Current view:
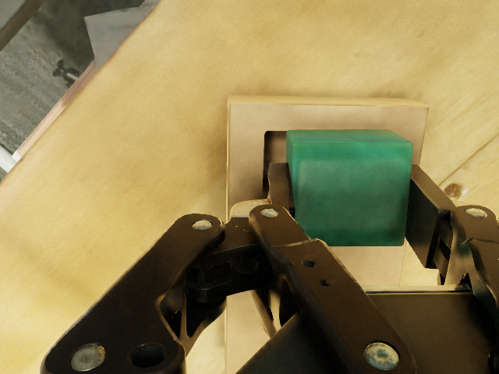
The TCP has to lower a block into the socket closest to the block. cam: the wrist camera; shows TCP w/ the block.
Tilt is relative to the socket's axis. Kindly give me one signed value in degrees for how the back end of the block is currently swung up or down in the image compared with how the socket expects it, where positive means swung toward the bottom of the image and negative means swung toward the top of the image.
-3°
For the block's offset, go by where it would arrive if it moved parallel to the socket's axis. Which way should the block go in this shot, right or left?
It should go left.
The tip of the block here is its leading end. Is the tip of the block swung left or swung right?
It's swung right.
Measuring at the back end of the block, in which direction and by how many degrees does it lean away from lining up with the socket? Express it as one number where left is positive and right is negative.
+4°
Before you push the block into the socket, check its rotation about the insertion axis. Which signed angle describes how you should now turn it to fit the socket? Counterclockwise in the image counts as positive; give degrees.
-2°
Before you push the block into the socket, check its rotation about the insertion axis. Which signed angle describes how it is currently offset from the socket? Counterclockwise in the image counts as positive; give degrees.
+2°
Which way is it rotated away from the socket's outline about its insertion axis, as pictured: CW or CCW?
CCW
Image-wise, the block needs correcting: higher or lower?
Lower
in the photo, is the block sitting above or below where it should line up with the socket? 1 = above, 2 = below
1
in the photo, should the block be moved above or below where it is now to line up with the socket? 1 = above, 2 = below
2
